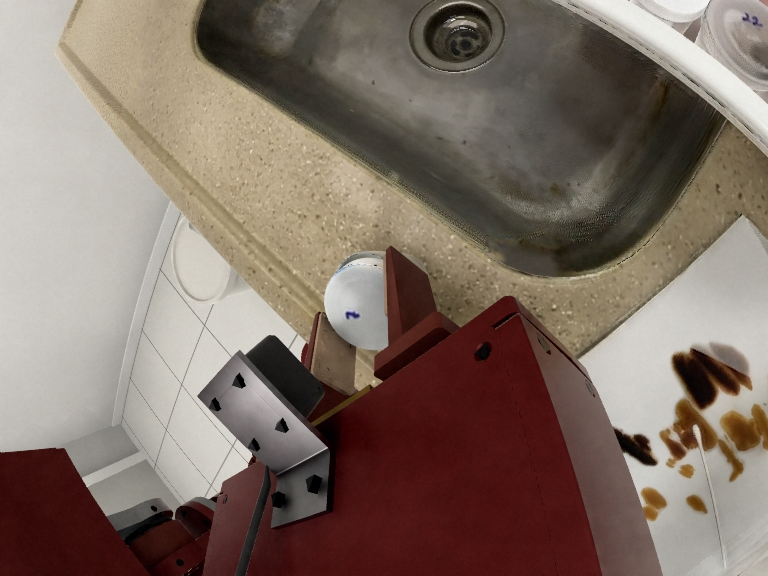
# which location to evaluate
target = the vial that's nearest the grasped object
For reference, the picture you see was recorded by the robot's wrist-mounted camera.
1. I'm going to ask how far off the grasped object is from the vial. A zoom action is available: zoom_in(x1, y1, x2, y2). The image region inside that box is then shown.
zoom_in(270, 190, 470, 390)
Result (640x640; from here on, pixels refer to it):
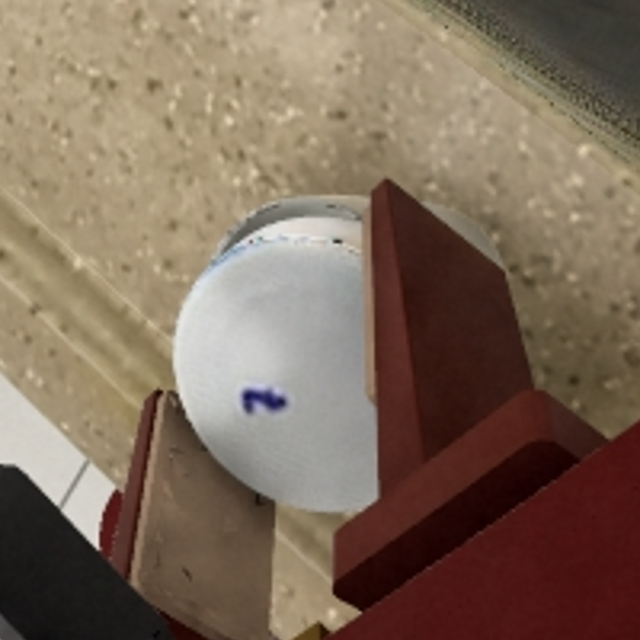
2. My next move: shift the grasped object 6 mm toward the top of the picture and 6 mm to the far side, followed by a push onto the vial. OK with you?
Not yet. Tilt the grasped object's tail end 14 deg toward the top of the picture, pivoting on its leading end. Then make that move, and slide it straight on.
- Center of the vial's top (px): (304, 322)
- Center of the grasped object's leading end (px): (330, 356)
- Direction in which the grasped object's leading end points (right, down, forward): [0.30, -0.33, 0.89]
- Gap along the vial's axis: 8 mm
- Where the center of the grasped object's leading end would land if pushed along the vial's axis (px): (351, 348)
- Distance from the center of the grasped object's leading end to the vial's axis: 9 mm
